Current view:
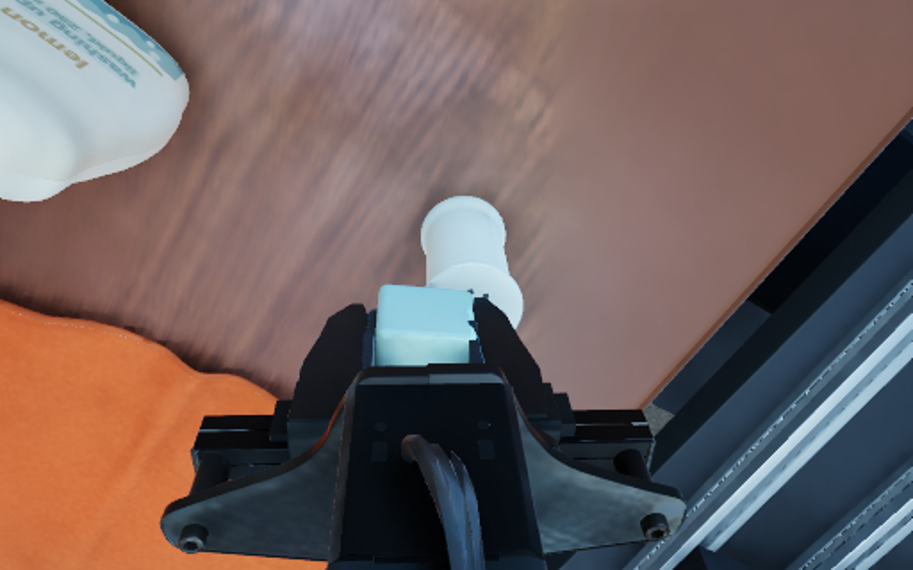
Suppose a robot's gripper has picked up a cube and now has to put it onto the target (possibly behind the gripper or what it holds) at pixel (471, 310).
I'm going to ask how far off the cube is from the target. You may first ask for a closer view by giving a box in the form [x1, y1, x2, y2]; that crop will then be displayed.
[260, 190, 610, 540]
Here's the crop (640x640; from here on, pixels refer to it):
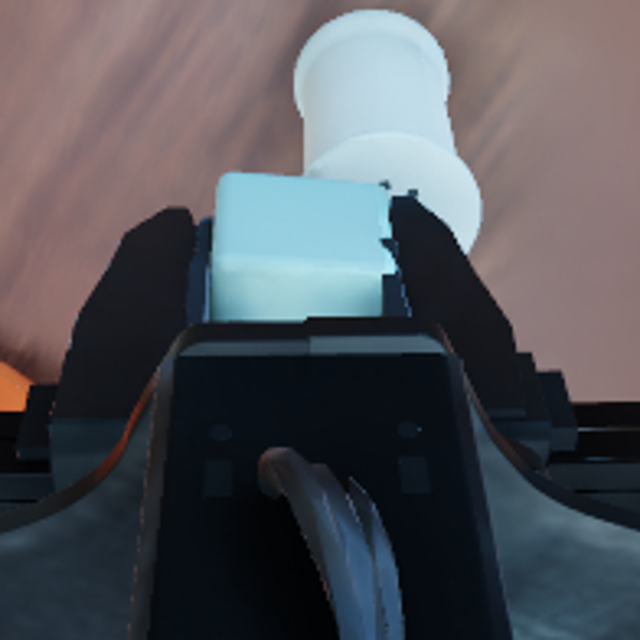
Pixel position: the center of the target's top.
x=386, y=219
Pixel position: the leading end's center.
x=296, y=244
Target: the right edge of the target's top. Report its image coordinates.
x=482, y=214
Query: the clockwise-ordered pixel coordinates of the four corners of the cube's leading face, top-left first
x=219, y=165, x=389, y=179, x=368, y=317, x=207, y=307
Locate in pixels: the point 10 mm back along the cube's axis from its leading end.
x=297, y=282
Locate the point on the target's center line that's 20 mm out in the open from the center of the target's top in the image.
x=394, y=294
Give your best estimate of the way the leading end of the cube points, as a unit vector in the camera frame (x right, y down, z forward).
[-0.06, -0.49, 0.87]
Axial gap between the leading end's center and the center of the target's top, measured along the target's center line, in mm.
6.7 mm
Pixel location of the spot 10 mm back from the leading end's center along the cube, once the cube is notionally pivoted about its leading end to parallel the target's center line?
x=296, y=282
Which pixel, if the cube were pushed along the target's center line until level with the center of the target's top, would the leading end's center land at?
x=296, y=220
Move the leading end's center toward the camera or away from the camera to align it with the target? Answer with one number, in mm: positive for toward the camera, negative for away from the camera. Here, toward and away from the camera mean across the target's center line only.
-0.7
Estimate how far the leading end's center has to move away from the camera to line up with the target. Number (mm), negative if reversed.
0.7
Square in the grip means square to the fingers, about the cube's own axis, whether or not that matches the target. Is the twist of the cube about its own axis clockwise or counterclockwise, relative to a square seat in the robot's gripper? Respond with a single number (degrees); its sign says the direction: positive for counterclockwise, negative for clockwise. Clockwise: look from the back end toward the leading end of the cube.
-5
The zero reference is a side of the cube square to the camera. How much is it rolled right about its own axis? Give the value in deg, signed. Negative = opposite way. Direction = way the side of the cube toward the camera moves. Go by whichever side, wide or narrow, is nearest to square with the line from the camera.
7
